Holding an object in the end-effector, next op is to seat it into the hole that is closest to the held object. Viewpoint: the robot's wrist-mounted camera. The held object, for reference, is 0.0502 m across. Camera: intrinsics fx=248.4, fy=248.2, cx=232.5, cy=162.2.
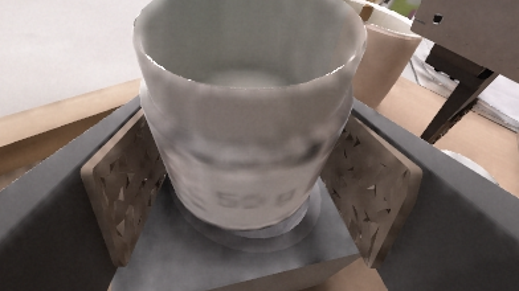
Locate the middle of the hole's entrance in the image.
(247,176)

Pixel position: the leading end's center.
(241,165)

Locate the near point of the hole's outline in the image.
(226,232)

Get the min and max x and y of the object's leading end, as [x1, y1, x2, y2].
[172, 116, 313, 232]

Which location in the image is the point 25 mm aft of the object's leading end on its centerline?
(244,113)

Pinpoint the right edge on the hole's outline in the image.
(309,201)

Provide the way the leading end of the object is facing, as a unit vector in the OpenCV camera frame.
[0.01, 0.58, 0.81]

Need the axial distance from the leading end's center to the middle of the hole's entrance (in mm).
10.1

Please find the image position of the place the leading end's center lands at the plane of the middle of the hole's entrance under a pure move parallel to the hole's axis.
(235,182)

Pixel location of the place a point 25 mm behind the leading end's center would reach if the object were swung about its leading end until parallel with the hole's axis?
(262,108)

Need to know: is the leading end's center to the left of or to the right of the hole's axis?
Left

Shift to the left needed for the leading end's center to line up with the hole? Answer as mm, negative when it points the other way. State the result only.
-3.6

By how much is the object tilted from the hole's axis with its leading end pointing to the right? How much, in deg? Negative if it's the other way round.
10

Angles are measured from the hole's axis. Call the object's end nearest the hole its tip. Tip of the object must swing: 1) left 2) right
1

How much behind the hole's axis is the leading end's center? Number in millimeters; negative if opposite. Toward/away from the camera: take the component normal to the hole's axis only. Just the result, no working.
-5.0

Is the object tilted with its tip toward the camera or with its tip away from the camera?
It's tilted 11° with its tip away from the camera.

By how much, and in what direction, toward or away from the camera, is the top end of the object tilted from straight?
11° toward the camera
